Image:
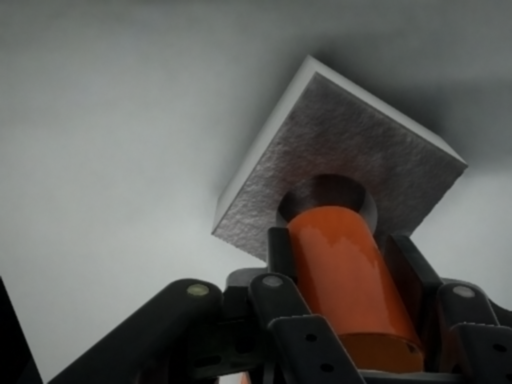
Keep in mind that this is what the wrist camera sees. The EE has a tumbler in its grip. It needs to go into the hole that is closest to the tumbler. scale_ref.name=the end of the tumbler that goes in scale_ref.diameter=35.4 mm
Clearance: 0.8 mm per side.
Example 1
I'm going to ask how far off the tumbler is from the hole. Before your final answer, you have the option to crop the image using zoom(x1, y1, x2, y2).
zoom(210, 84, 510, 384)
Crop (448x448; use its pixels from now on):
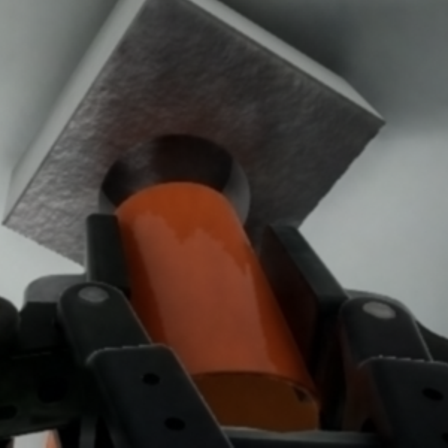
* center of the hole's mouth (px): (173, 203)
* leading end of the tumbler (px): (171, 227)
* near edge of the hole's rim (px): (158, 136)
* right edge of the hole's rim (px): (249, 187)
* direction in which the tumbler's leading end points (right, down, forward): [-0.05, -0.66, 0.75]
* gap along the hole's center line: 6.7 mm
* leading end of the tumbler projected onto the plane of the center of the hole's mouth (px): (168, 213)
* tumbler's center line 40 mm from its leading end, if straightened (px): (194, 332)

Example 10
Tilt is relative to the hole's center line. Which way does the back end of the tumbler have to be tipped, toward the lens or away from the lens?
Toward the lens

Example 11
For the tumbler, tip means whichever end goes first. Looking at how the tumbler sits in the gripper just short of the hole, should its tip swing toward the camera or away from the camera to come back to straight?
Its tip should swing 17° away from the camera.

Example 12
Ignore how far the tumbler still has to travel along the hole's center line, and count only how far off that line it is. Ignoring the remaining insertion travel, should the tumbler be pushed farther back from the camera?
No.
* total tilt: 17 degrees
